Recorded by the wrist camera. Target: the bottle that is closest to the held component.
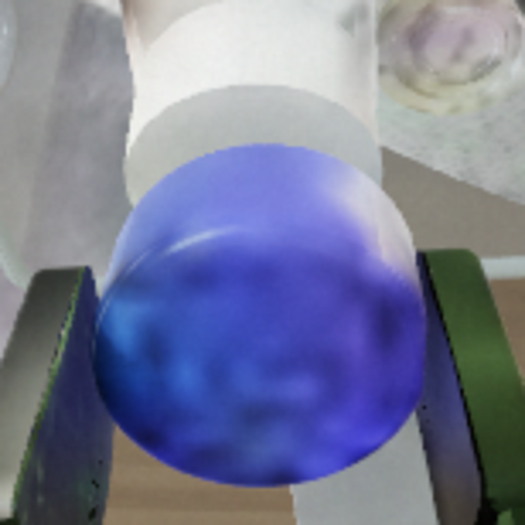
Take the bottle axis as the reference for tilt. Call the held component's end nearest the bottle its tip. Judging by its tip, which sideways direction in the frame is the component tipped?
Right
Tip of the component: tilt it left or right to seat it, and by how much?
Left by 2°
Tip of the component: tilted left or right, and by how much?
Right by 2°
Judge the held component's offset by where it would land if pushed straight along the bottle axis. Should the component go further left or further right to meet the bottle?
left
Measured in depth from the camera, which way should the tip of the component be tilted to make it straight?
Toward the camera
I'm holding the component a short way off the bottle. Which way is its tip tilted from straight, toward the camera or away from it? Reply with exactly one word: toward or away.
away
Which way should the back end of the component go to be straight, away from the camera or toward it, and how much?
Away from the camera, 18 degrees.
